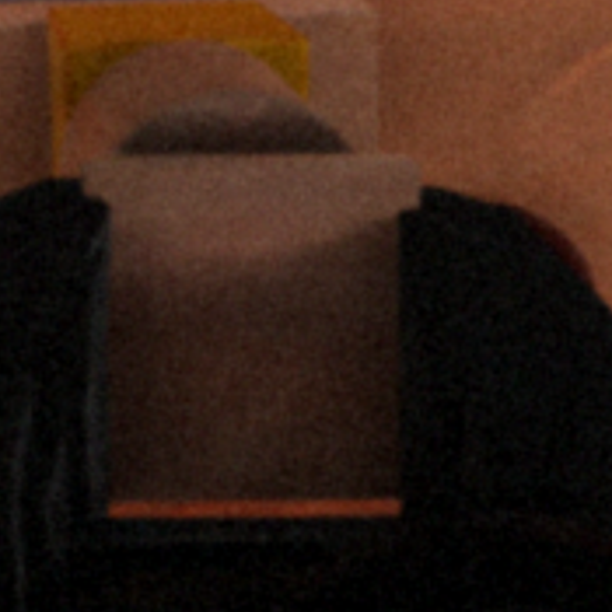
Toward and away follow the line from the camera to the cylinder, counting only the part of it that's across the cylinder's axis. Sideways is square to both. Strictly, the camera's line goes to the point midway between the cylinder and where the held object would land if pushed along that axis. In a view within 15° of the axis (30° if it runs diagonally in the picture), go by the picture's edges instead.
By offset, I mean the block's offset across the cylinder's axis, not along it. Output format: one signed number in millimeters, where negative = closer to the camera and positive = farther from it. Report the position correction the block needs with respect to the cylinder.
-5

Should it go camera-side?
Yes.

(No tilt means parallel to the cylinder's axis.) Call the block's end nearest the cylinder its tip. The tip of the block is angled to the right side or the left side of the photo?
It is angled to the right side.

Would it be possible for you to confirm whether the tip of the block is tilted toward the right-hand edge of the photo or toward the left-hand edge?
It is tilted toward the right-hand edge.

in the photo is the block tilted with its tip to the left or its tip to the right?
right

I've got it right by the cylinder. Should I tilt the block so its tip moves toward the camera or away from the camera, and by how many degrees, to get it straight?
Tip toward the camera, 13.7°

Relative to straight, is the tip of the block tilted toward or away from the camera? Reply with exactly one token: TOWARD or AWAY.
AWAY
